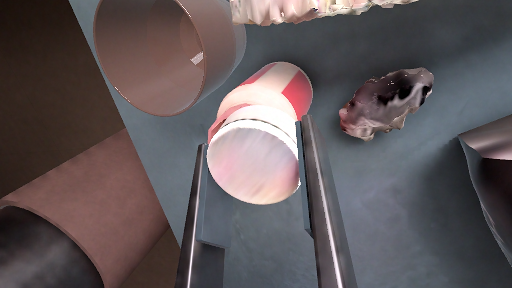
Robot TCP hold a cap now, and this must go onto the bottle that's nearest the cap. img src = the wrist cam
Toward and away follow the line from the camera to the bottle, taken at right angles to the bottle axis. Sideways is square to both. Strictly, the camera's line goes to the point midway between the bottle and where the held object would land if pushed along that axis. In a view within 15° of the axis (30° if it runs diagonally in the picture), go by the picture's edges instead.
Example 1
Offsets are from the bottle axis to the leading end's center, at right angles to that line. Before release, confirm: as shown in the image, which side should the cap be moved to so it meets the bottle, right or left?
Left
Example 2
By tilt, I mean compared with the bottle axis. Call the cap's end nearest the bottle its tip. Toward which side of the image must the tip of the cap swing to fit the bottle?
Right
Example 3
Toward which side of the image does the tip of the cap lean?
Left
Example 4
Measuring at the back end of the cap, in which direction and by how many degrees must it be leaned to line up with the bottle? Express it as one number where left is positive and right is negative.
+6°
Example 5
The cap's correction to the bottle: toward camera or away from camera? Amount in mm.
Away from camera, 11.2 mm.
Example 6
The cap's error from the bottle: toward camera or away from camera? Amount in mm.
Toward camera, 11.2 mm.
